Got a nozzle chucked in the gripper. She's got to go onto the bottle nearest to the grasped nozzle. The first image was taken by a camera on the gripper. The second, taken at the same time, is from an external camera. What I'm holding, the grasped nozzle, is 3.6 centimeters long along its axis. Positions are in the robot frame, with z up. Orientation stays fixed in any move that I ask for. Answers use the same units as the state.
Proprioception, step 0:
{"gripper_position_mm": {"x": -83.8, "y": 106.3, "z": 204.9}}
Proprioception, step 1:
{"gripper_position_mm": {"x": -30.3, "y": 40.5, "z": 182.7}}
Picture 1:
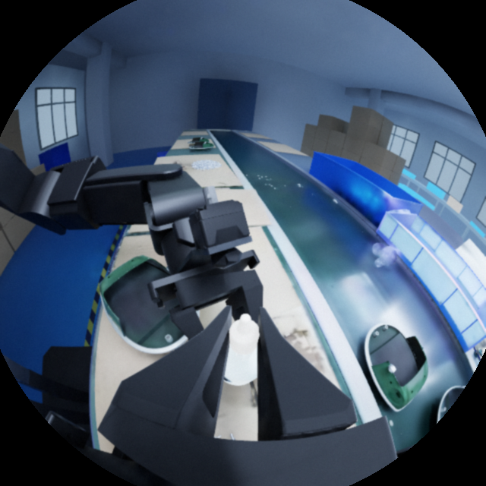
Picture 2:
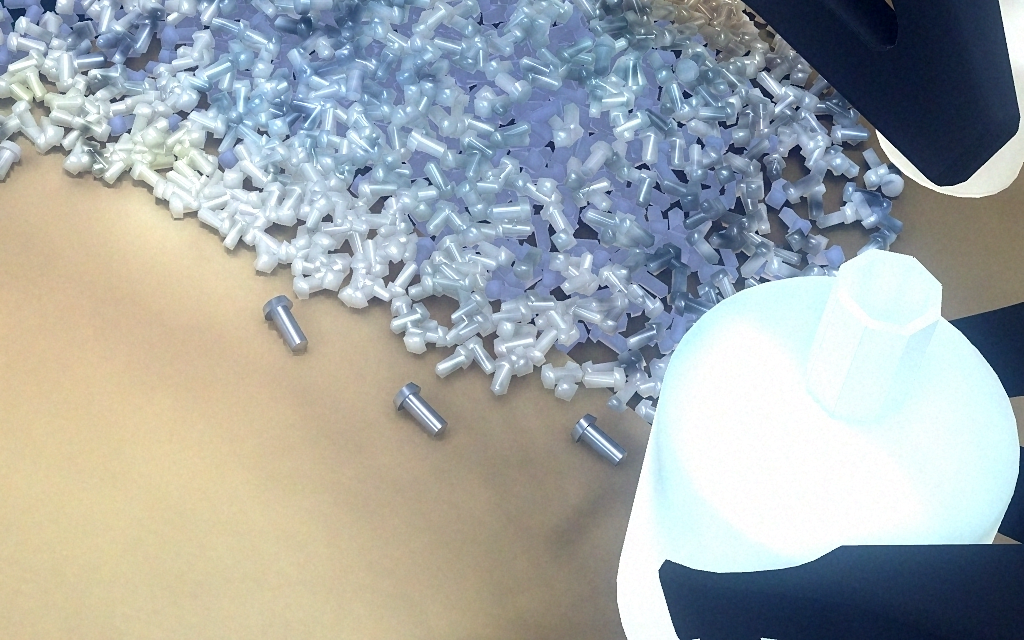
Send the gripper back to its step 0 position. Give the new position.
{"x": -83.8, "y": 106.3, "z": 204.9}
